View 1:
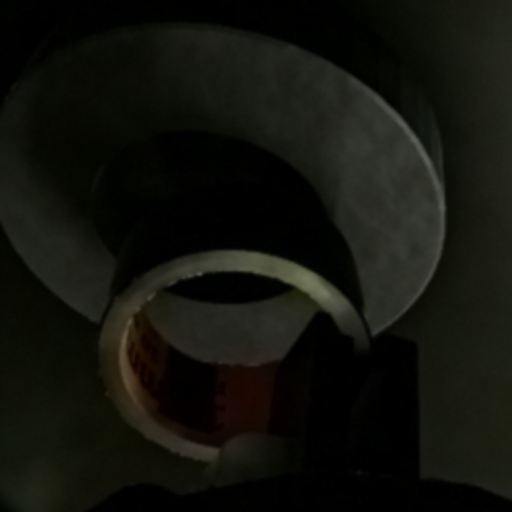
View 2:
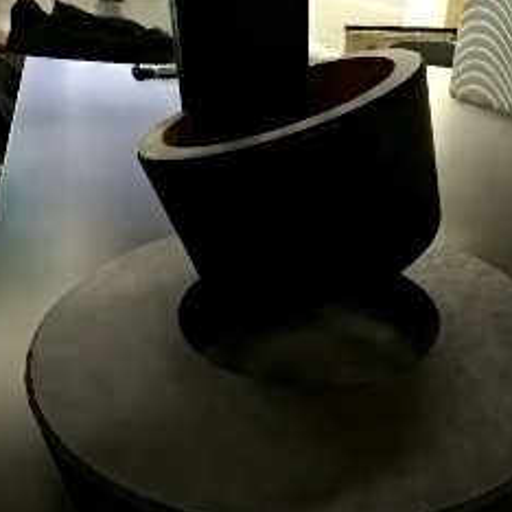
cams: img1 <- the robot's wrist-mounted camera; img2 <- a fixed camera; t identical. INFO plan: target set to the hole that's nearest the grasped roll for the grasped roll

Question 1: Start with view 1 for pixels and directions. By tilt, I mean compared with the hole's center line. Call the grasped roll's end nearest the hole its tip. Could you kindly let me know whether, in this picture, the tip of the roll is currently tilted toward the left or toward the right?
The tip is tilted toward the left.
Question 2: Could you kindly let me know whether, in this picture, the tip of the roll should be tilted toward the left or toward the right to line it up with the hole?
The tip should be tilted toward the right.
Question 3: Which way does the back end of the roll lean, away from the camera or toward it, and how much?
Toward the camera, 19 degrees.
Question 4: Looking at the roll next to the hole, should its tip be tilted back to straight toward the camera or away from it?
Its tip should be tilted back toward the camera.
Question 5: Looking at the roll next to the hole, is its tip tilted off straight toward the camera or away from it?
Its tip is tilted off away from the camera.
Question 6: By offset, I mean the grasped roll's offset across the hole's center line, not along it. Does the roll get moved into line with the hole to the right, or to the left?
left
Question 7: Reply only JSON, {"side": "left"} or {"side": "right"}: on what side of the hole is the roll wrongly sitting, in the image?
{"side": "right"}
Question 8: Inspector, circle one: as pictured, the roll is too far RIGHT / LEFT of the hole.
Right
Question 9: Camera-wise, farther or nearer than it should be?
Farther
